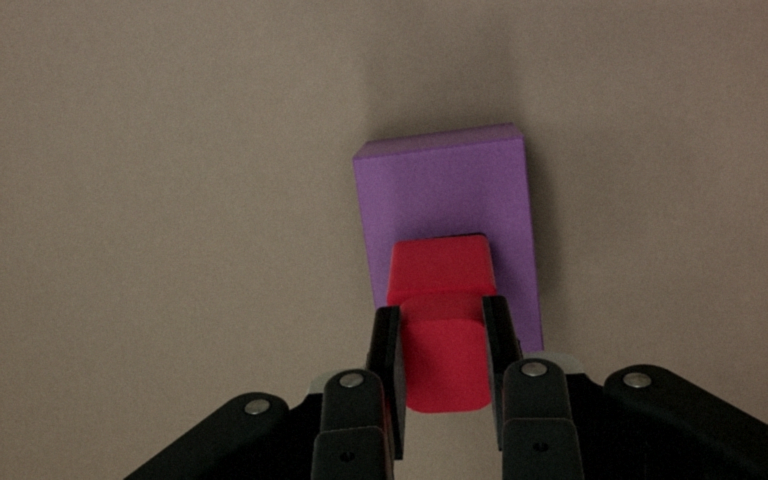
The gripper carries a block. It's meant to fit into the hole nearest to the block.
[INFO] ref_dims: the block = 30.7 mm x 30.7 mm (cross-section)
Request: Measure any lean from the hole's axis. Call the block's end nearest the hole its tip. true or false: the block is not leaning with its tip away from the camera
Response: true
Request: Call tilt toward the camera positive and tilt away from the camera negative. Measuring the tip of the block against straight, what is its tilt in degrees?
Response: +5.6°
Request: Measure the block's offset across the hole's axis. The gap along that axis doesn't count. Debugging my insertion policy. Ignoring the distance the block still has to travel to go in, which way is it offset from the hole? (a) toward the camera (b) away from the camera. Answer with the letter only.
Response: a
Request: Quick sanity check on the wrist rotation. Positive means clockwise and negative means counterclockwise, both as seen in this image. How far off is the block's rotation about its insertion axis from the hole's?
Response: 2.5°
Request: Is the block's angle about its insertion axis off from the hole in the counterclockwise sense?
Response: No.
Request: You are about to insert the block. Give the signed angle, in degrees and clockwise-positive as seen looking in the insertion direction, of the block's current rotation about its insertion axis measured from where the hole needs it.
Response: +2.5°
